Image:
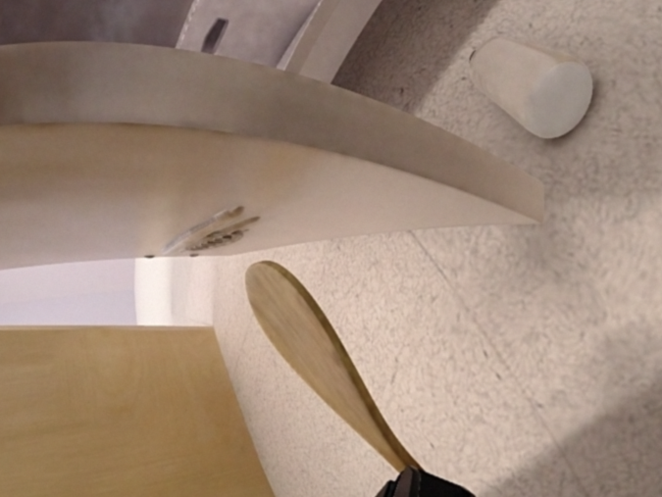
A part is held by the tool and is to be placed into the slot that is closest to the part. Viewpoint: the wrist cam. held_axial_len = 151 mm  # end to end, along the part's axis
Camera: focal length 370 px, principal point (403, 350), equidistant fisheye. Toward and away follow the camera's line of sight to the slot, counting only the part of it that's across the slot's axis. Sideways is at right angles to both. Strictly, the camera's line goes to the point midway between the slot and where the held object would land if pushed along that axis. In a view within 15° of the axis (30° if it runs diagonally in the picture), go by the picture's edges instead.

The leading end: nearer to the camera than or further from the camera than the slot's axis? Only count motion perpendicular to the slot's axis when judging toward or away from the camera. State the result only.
further
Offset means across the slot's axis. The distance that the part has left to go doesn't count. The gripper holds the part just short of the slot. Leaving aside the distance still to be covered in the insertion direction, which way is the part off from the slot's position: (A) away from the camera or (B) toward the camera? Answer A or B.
A
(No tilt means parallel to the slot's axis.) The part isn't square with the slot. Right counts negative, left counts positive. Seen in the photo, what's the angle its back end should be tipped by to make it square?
22.4°
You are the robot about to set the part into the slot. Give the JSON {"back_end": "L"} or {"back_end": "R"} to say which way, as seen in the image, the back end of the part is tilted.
{"back_end": "R"}
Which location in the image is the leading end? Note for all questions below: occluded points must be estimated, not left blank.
(251, 270)
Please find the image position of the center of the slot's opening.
(212, 41)
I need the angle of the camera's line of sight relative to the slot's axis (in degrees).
27.2 degrees
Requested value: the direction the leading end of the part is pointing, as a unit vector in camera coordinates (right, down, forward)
[-0.65, -0.75, 0.11]
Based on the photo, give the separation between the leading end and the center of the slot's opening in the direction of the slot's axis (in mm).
148 mm
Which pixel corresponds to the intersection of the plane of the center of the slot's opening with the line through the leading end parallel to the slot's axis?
(230, 57)
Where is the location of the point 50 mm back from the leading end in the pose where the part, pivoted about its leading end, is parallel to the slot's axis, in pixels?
(281, 407)
